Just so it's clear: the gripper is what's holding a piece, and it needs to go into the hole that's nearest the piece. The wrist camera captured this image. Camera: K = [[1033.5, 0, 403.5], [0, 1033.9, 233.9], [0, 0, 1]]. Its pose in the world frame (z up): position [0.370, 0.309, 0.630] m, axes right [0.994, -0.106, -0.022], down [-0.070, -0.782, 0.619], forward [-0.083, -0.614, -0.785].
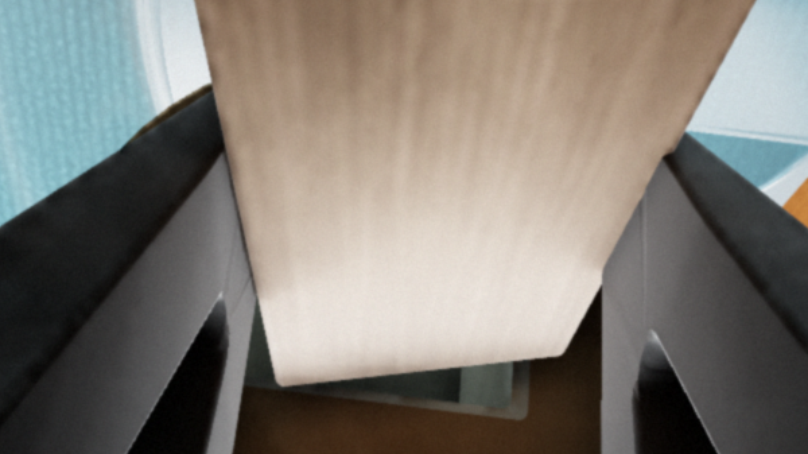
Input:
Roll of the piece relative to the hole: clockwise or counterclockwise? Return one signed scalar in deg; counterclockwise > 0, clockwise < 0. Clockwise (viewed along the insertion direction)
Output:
12

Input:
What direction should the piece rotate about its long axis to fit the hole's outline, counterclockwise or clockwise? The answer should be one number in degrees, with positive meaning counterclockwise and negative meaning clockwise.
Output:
-12

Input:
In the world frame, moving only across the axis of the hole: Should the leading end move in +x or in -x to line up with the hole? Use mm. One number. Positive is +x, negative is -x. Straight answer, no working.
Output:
-3.4

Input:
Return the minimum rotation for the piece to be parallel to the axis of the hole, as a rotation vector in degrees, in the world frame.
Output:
[2, 2, -5]

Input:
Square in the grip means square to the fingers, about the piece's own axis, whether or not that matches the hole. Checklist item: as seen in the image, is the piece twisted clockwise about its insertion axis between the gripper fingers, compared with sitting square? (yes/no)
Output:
No

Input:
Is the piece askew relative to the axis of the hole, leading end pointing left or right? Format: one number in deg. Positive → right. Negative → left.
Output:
6

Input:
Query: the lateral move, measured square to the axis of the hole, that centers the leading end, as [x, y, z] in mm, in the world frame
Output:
[-3.4, 1.1, -0.2]

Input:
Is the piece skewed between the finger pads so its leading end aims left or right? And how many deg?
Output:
0 deg

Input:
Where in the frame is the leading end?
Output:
(413, 304)

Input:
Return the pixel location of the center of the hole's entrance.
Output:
(371, 313)

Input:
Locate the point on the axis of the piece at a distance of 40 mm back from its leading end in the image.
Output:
(446, 61)

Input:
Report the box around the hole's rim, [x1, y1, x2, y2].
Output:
[210, 220, 517, 409]

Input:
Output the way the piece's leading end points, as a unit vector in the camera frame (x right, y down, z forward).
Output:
[-0.04, 0.44, 0.90]

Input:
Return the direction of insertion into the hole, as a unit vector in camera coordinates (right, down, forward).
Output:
[-0.14, 0.41, 0.90]

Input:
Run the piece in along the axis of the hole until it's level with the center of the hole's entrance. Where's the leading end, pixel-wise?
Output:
(406, 320)
